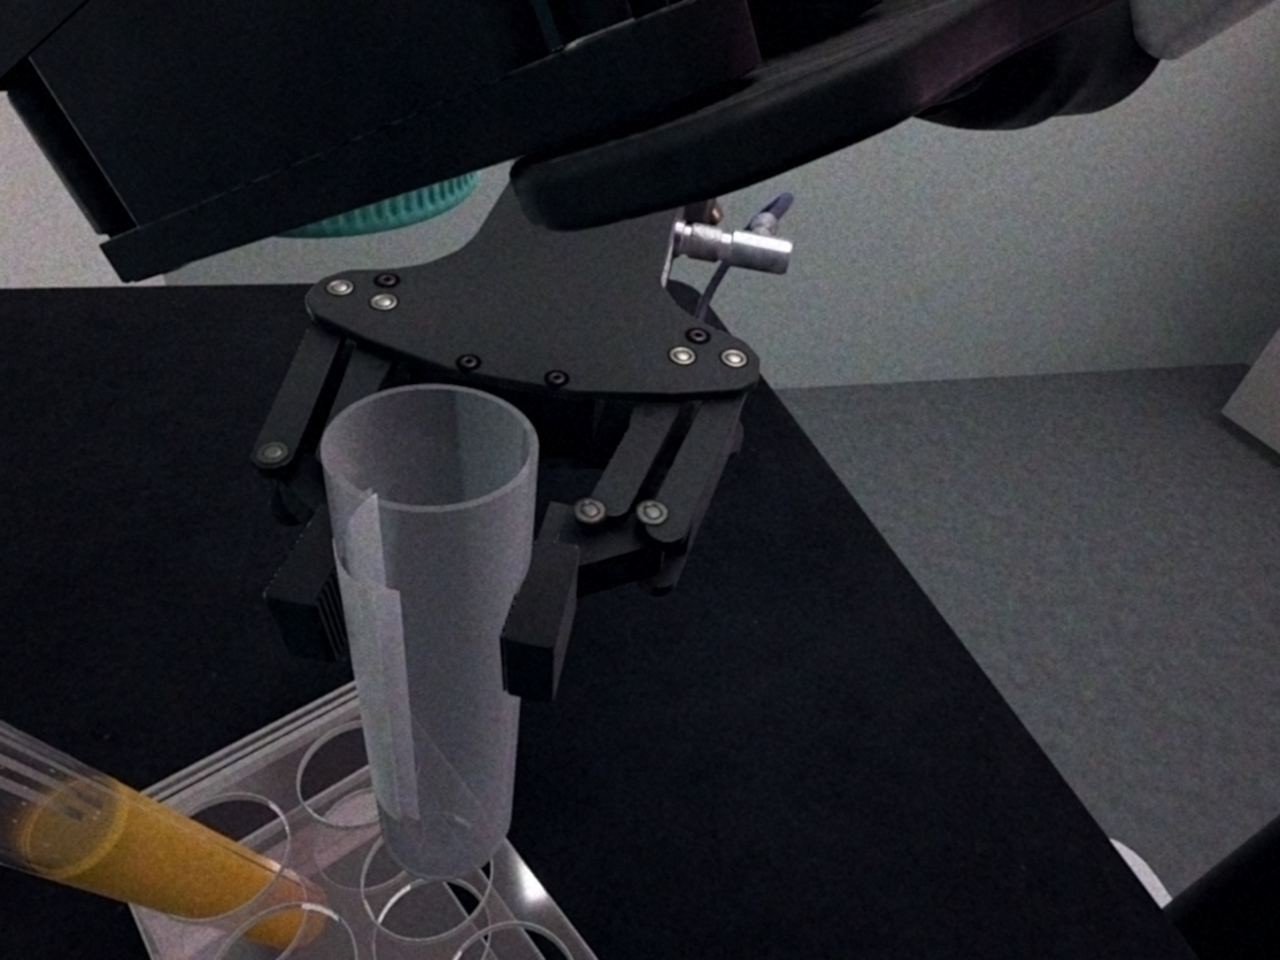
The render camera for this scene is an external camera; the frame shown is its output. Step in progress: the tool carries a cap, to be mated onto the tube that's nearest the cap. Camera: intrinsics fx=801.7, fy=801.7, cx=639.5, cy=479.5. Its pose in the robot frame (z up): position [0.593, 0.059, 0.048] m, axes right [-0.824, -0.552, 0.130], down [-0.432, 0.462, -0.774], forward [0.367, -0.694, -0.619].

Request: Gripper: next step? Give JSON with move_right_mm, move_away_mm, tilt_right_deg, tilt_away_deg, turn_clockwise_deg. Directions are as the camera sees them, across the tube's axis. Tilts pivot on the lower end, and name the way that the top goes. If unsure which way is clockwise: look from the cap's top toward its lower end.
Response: {"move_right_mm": 9.8, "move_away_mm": -10.2, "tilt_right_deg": 4, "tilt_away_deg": 2, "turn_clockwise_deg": 0}

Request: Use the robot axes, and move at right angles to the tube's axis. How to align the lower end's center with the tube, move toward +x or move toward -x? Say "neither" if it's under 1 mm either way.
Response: -x

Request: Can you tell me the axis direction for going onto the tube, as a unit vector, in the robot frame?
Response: [0.00, 0.00, -1.00]

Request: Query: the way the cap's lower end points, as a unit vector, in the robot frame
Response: [-0.02, -0.07, -1.00]
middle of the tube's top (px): (432, 441)
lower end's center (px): (329, 173)
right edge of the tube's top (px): (537, 435)
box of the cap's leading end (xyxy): [163, 123, 480, 240]
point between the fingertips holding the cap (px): (249, 109)
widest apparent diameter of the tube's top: 218 px
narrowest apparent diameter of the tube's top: 126 px
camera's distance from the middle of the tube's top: 11.1 cm
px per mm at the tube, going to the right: 7.7
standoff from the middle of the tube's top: 31.4 mm
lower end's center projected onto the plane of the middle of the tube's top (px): (354, 401)
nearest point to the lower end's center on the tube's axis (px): (424, 210)
